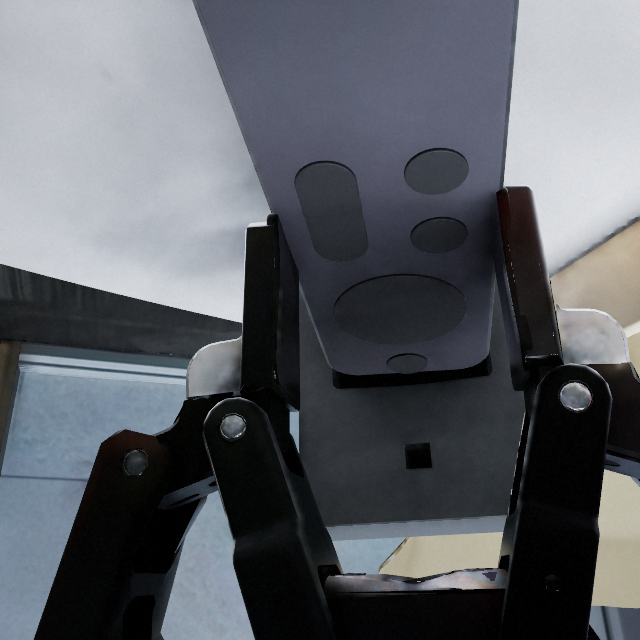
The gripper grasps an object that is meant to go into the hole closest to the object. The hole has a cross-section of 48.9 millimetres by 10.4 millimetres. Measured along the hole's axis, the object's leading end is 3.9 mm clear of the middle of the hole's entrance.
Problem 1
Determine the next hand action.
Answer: Tilt the object's back end 4.2° closer to the camera, pivoting on its leading end. Shift the object 0.7 mm closer to the camera. Then push it straight in.
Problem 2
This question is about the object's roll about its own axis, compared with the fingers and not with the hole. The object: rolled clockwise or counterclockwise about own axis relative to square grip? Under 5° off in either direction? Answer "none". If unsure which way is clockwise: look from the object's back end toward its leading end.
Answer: none
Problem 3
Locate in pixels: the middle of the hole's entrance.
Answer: (410, 368)
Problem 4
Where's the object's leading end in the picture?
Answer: (408, 362)
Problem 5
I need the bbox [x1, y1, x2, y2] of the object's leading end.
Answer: [346, 346, 473, 377]
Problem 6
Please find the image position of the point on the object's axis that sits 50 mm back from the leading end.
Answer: (395, 268)
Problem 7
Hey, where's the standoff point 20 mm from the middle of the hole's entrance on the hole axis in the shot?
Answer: (405, 342)
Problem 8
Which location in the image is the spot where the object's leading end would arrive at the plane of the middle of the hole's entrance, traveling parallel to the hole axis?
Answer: (409, 367)
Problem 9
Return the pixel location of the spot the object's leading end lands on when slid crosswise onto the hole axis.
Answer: (409, 364)
